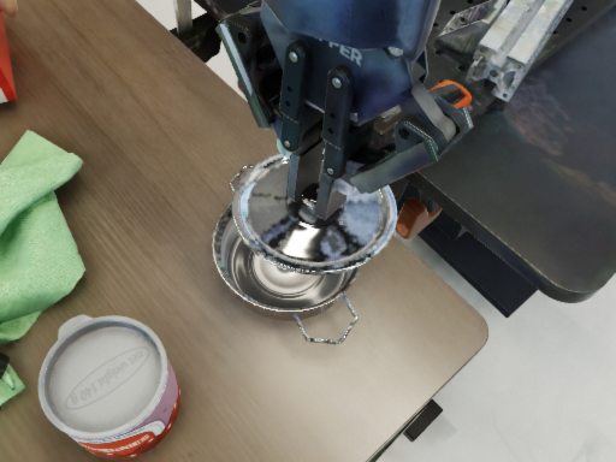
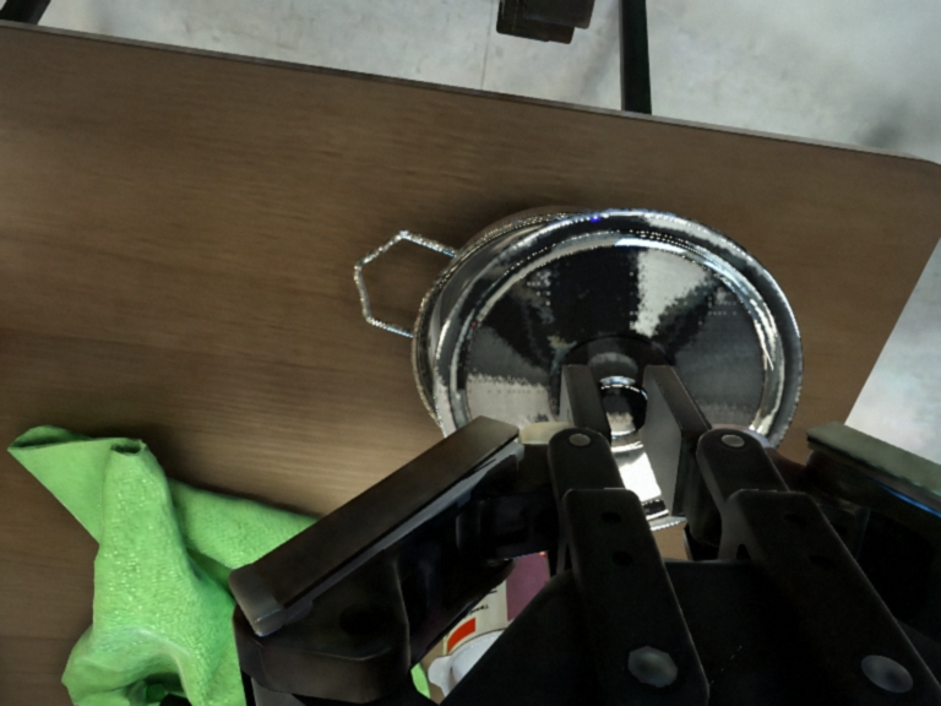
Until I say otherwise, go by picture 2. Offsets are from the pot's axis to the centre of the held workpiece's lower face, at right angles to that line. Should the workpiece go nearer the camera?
No

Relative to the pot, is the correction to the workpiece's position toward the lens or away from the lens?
Away from the lens

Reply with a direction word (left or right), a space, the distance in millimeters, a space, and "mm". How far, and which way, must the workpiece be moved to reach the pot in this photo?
left 12.3 mm

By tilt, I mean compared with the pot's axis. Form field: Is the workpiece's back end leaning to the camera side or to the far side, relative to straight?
The back end leans 5.8° to the camera side.

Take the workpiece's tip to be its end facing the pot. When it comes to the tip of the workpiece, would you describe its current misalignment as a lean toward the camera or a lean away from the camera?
Away

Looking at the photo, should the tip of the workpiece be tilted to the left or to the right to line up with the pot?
To the left.

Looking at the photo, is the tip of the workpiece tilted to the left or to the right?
To the right.

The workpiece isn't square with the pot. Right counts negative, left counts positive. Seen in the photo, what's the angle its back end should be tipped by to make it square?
-2.5°
